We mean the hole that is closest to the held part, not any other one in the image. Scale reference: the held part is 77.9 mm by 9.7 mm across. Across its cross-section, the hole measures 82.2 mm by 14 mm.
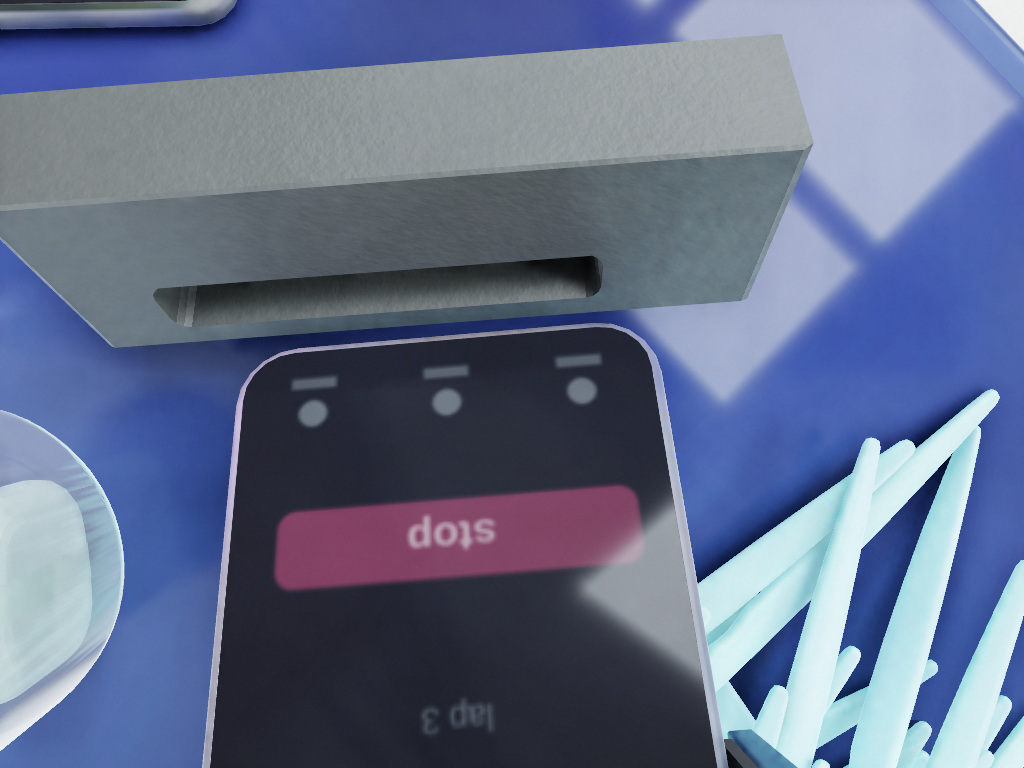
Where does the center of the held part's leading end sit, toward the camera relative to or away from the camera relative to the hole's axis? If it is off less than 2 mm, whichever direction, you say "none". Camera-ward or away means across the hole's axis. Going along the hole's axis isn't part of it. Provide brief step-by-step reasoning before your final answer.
Leading end at [447, 343], hole at [381, 293]
Gap along the axis ≈ 7.3 mm
Pushed straight in, it lands at [446, 310]
Its miss has a component of 17.4 px away from the camera
Scale that way ≈ 2.77 px/mm
Offset = 17.4 / 2.77 = 6.3 mm
=> Away

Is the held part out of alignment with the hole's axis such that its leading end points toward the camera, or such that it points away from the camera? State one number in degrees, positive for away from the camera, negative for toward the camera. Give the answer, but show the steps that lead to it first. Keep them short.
If it were straight, the held part would be seen about 61° from end-on
It's seen about 61° from end-on
Its rear end leans 61 - 61 = 0°
=> 0

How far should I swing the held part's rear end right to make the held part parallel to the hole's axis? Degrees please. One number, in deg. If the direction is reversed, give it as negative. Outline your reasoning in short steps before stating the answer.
Leading end at [447, 343]
50 mm back along its center line: [457, 609]
If it were straight, that would be at [456, 610]
The difference has a component of 1.2 px right
At about 6.12 px/mm, that's 1.2 / 6.12 = 0.2 mm
Its rear end leans asin(0.2 / 50) = 0° that way
=> 0

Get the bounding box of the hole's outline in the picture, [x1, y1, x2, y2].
[145, 254, 604, 328]

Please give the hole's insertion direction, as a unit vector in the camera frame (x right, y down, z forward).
[-0.06, -0.90, 0.43]

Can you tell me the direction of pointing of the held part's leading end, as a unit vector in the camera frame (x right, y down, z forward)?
[-0.07, -0.89, 0.44]
